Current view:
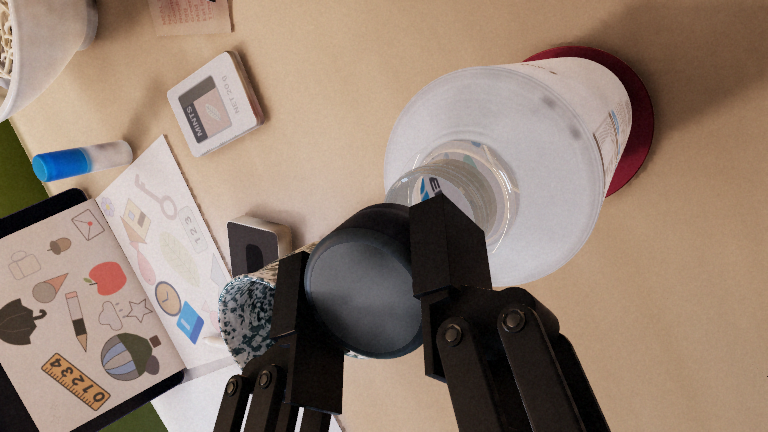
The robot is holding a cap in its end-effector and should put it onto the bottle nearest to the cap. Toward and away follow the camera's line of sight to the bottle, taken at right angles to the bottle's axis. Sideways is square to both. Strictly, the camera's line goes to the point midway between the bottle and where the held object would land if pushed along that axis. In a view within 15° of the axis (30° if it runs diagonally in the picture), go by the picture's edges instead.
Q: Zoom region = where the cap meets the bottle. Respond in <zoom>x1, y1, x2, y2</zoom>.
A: <zoom>260, 70, 550, 360</zoom>
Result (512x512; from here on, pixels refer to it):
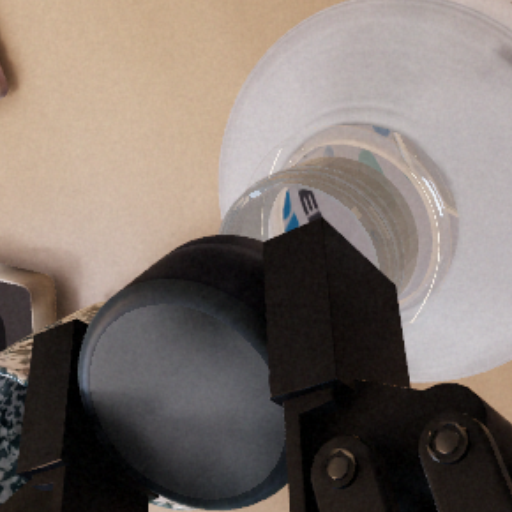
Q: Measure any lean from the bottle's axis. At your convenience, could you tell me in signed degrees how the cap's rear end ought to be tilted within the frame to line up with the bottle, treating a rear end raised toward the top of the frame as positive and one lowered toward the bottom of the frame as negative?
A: +5°
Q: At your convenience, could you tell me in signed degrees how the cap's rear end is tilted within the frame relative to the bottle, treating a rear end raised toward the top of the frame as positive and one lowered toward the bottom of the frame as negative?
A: -5°
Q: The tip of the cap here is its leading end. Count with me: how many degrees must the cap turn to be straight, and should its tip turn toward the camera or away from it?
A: 3 degrees, toward the camera.
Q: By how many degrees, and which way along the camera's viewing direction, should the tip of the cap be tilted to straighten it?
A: 3° toward the camera
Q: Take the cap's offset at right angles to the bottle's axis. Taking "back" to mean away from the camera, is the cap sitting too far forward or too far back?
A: too far back
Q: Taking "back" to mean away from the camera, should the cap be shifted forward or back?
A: forward
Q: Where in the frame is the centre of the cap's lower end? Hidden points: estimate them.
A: (240, 342)
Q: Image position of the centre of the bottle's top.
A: (295, 269)
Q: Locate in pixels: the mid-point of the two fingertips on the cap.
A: (206, 318)
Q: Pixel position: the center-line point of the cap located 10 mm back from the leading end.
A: (210, 375)
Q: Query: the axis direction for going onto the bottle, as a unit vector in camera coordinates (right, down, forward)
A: [0.48, -0.29, 0.83]
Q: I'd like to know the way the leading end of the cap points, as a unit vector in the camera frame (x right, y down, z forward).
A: [0.40, -0.33, 0.86]
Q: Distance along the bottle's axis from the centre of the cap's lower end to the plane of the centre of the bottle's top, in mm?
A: 5.1 mm
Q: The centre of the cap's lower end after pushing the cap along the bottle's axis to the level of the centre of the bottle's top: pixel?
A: (257, 328)
